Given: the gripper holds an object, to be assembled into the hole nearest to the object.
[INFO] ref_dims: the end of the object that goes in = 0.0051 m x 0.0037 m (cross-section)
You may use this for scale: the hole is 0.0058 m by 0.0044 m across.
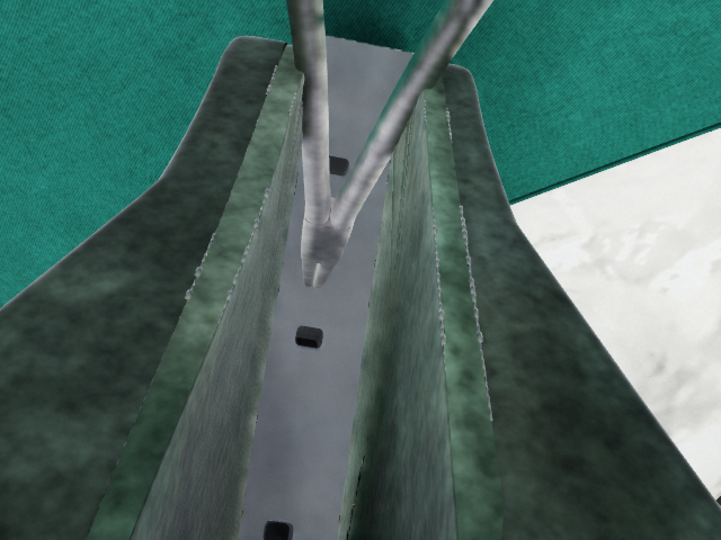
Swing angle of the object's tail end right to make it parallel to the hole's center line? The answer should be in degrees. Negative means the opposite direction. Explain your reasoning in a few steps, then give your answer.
Leading end at x=312, y=283
50 mm back along its center line: x=339, y=179
If it were straight, that would be at x=350, y=177
The difference has a component of 10.7 px left
At about 7.77 px/mm, that's 10.7 / 7.77 = 1.4 mm
Its tail end leans asin(1.4 / 50) = 2° that way, so its leading end points right
=> 2

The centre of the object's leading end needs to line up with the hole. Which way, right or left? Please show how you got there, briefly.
Leading end at x=312, y=283, hole at x=309, y=336
Gap along the axis ≈ 27.1 mm
Pushed straight in, it lands at x=300, y=317
Its miss has a component of 8.9 px left
Scale that way ≈ 4.67 px/mm
Offset = 8.9 / 4.67 = 1.9 mm
=> Right

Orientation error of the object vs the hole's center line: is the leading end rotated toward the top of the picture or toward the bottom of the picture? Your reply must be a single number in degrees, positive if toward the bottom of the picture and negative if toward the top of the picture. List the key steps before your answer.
Leading end at x=312, y=283
50 mm back along its center line: x=339, y=179
If it were straight, that would be at x=350, y=177
The difference has a component of 1.9 px toward the bottom of the picture
At about 7.24 px/mm, that's 1.9 / 7.24 = 0.3 mm
Its tail end leans asin(0.3 / 50) = 0° that way
=> 0

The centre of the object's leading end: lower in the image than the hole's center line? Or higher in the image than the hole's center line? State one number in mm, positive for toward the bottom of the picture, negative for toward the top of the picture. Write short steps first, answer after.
Leading end at x=312, y=283, hole at x=309, y=336
Gap along the axis ≈ 27.1 mm
Pushed straight in, it lands at x=300, y=317
Its miss has a component of 19.4 px toward the top of the picture
Scale that way ≈ 4.56 px/mm
Offset = 19.4 / 4.56 = 4.3 mm
=> -4.3
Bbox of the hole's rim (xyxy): [295, 325, 323, 348]
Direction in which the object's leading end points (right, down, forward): [-0.12, 0.28, 0.95]
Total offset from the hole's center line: 4.7 mm
